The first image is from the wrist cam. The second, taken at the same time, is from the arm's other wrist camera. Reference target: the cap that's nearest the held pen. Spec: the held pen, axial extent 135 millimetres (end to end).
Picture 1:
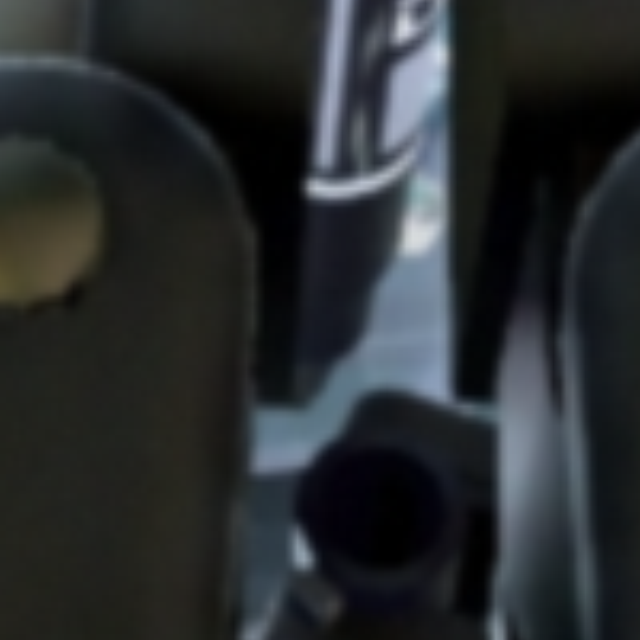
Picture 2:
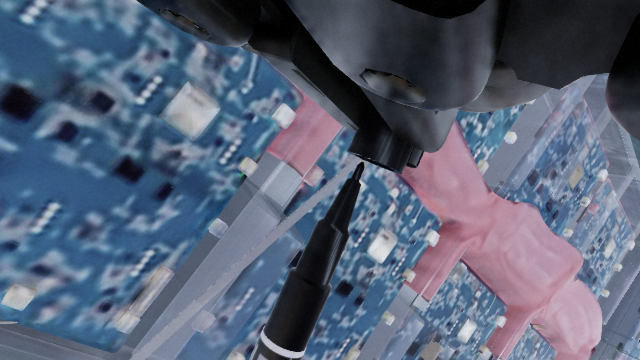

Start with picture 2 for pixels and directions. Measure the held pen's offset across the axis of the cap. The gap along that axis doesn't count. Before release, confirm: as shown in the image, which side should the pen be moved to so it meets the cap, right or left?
Right
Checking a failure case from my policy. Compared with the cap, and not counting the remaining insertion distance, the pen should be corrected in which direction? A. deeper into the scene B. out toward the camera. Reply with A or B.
B
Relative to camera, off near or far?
Far
